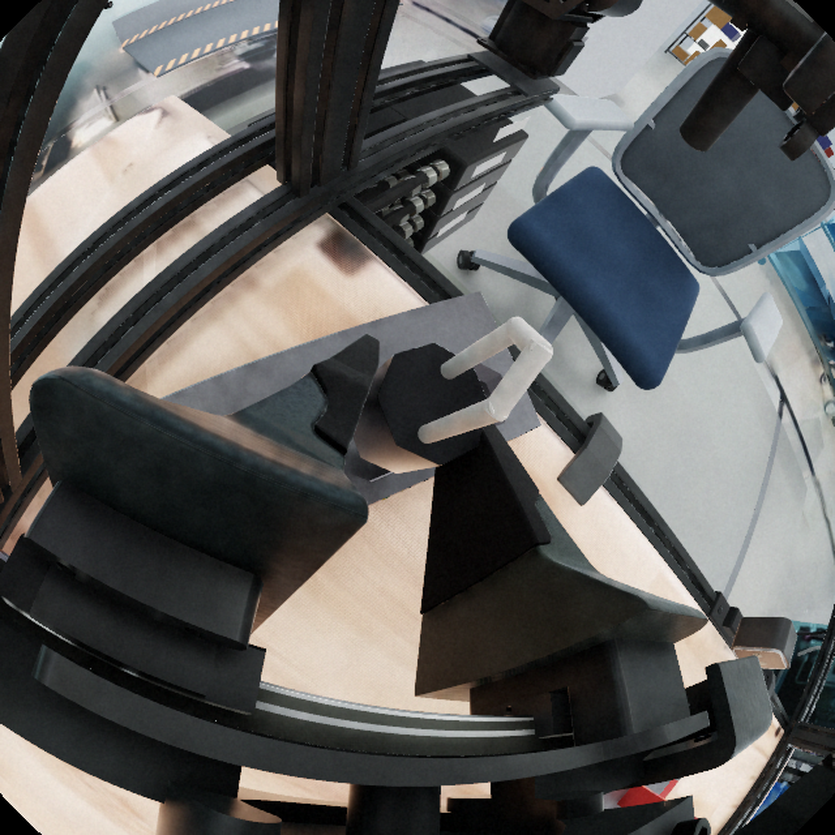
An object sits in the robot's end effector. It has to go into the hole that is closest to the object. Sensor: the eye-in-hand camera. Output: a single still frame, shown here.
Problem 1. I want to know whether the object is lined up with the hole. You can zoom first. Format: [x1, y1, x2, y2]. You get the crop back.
[190, 240, 570, 620]
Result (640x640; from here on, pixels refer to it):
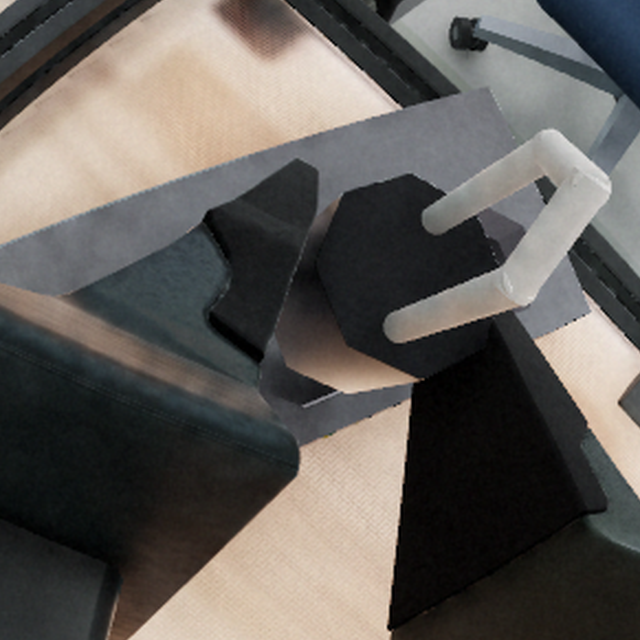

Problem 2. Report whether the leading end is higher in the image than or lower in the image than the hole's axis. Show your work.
Leading end at [344, 308], hole at [303, 339]
Gap along the axis ≈ 33.1 mm
Pushed straight in, it lands at [311, 334]
Its miss has a component of 5.3 px toward the top of the picture
Scale that way ≈ 4.64 px/mm
Offset = 5.3 / 4.64 = 1.1 mm
Answer: Higher

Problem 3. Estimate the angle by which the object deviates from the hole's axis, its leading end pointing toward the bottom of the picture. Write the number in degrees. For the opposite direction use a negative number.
2

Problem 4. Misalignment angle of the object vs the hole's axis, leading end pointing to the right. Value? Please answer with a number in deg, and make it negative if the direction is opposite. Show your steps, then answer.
Leading end at [344, 308]
50 mm back along its center line: [528, 216]
If it were straight, that would be at [457, 219]
The difference has a component of 74.6 px to the right
At about 9.43 px/mm, that's 74.6 / 9.43 = 7.9 mm
Its tail end leans asin(7.9 / 50) = 9° that way, so its leading end points to the left
Answer: -9
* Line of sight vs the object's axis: 24°
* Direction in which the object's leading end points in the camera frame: [-0.42, 0.20, 0.89]
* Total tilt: 9°
